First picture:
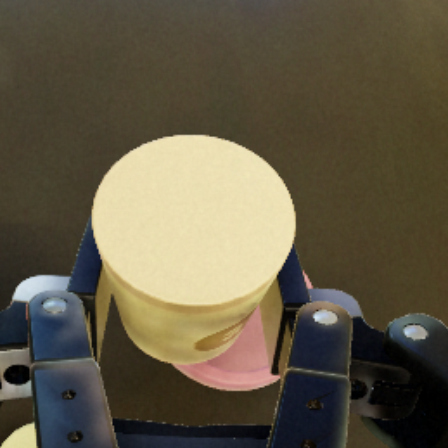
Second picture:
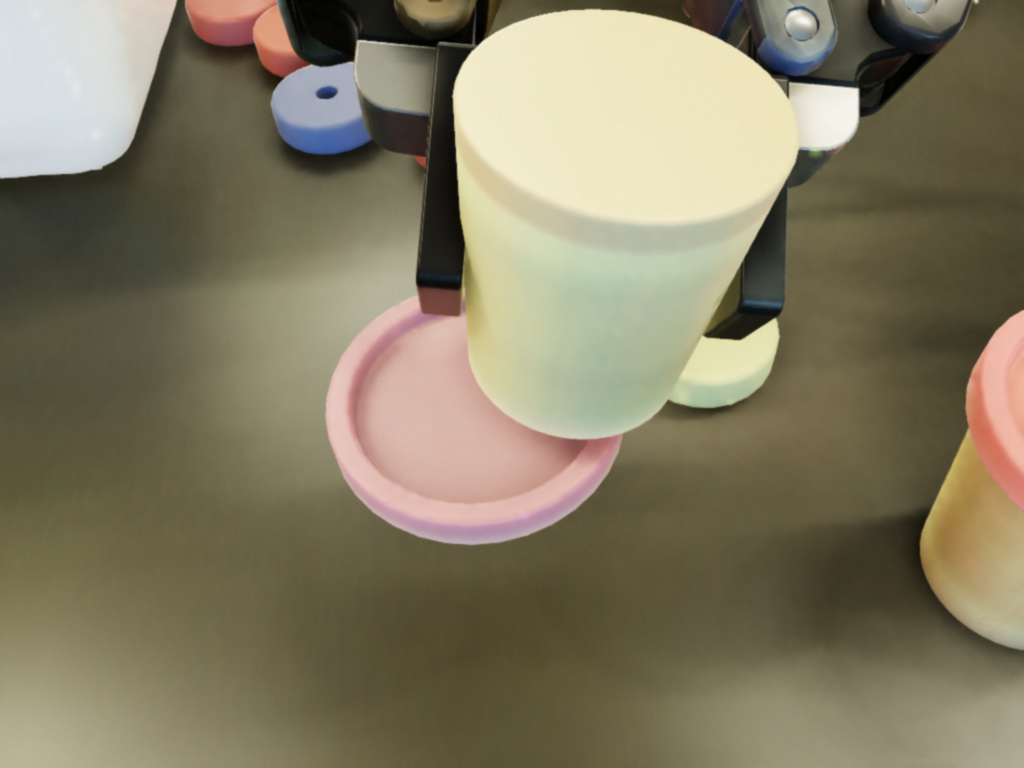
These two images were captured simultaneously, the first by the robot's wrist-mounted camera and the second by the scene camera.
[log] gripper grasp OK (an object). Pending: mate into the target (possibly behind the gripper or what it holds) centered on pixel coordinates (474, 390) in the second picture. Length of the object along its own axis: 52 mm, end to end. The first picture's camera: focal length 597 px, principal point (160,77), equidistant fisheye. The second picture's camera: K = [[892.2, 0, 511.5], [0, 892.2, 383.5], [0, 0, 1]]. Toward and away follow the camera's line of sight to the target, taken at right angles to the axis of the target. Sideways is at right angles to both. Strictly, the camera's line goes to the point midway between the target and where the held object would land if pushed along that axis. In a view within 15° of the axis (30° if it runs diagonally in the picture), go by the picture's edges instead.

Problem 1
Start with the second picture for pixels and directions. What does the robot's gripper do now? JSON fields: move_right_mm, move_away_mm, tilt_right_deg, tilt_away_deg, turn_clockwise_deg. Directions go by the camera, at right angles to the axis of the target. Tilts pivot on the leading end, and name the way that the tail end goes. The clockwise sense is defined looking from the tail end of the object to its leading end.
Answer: {"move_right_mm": -18.0, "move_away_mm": -3.6, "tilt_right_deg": -8, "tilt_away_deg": 0, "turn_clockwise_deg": 0}
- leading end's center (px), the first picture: (183,306)
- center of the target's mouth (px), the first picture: (237,302)
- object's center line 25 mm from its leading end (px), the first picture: (188,267)
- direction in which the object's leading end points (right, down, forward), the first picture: [-0.02, 0.72, 0.70]
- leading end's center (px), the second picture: (572,353)
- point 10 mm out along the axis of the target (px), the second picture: (470,355)
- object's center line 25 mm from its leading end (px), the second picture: (595,252)
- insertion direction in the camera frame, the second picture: [0.05, 0.60, 0.80]
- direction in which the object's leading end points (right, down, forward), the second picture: [-0.08, 0.60, 0.79]
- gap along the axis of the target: 4.3 mm
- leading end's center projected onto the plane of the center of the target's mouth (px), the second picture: (572,368)
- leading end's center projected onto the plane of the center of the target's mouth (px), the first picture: (180,311)
